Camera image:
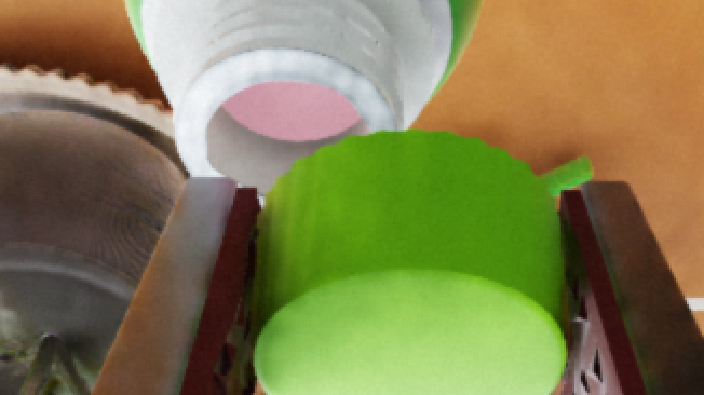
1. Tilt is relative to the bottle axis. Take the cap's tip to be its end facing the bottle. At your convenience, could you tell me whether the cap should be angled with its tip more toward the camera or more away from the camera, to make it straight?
Away

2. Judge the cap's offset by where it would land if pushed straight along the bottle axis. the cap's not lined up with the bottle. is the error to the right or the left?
to the right

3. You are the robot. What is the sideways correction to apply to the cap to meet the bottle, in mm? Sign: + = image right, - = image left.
-13.7 mm

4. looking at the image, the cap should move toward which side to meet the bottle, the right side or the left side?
the left side
